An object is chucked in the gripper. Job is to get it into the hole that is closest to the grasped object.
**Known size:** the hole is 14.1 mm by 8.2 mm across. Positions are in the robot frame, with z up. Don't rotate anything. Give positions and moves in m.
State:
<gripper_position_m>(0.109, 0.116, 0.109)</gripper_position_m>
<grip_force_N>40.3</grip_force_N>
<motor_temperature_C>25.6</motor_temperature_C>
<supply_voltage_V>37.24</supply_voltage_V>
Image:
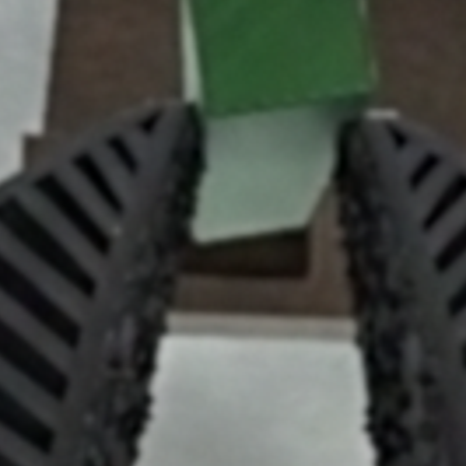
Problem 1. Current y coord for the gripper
0.116 m
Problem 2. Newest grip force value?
40.3 N
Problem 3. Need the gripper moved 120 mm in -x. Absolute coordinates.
(-0.011, 0.116, 0.109)
